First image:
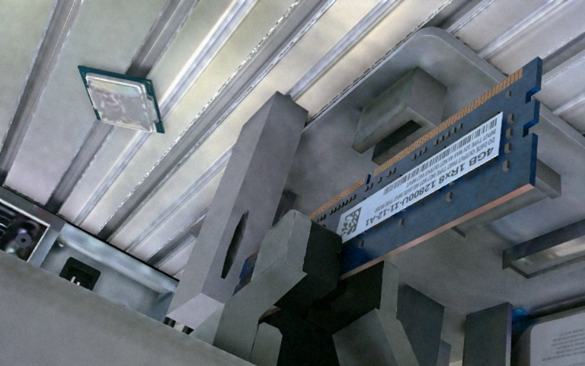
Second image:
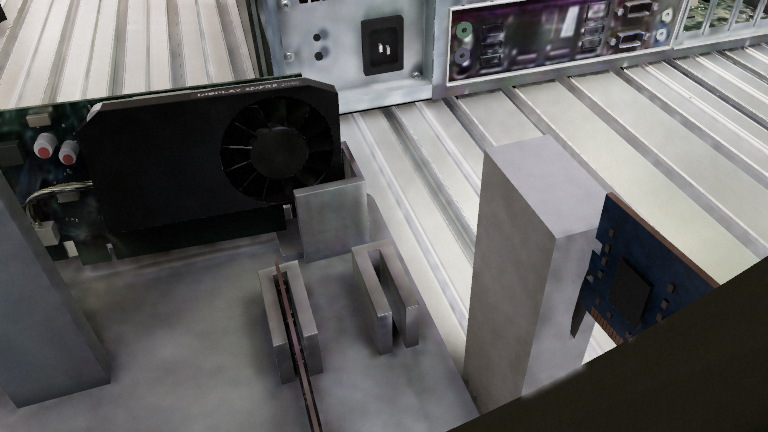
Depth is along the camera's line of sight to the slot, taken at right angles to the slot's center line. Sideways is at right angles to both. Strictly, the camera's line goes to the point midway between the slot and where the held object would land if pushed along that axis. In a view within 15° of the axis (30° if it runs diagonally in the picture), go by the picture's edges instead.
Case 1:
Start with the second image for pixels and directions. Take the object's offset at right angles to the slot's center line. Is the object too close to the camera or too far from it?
Too close
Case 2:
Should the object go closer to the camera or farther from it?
Farther
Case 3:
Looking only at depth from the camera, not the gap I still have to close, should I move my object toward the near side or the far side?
Toward the far side.
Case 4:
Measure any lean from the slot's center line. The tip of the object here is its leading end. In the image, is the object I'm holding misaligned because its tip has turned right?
No
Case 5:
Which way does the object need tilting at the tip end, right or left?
Right
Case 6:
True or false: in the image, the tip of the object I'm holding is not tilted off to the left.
False
